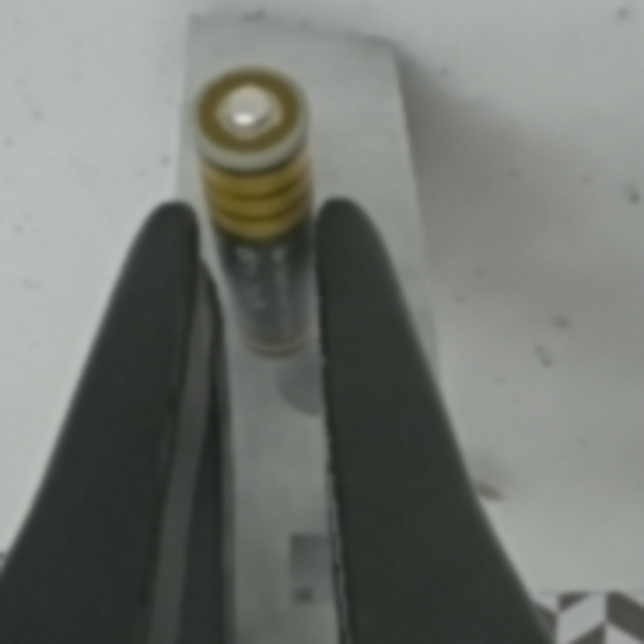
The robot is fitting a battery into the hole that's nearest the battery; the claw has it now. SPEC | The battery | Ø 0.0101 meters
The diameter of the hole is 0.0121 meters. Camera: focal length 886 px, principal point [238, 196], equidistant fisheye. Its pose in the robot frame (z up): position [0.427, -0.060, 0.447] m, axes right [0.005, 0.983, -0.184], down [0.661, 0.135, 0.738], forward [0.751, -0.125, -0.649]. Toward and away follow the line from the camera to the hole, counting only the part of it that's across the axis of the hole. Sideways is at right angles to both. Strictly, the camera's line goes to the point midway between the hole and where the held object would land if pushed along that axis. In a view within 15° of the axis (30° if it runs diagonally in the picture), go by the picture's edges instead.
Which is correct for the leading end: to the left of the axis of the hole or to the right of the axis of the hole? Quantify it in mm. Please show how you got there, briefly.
Leading end at [276, 324], hole at [319, 375]
Gap along the axis ≈ 8.6 mm
Pushed straight in, it lands at [264, 358]
Its miss has a component of 56.7 px to the left
Scale that way ≈ 7.67 px/mm
Offset = 56.7 / 7.67 = 7.4 mm
Answer: left, 7.4 mm

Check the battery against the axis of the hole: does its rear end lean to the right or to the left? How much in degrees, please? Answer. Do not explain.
left, 9°

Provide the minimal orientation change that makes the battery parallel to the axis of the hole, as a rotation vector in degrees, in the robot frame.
[-1, -10, -11]

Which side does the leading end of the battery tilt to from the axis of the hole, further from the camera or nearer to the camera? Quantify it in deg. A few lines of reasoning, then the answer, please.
Leading end at [276, 324]
30 mm back along its center line: [259, 193]
If it were straight, that would be at [330, 161]
The difference has a component of 47.4 px nearer to the camera
At about 7.86 px/mm, that's 47.4 / 7.86 = 6.0 mm
Its rear end leans asin(6.0 / 30) = 12° that way, so its leading end points further from the camera
Answer: further, 12°

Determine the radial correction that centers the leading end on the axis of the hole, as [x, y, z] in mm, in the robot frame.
[1.1, 7.3, 0.7]
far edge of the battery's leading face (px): [289, 289]
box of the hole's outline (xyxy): [273, 335, 364, 417]
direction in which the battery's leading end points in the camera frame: [0.09, 0.53, 0.84]
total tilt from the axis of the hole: 15°
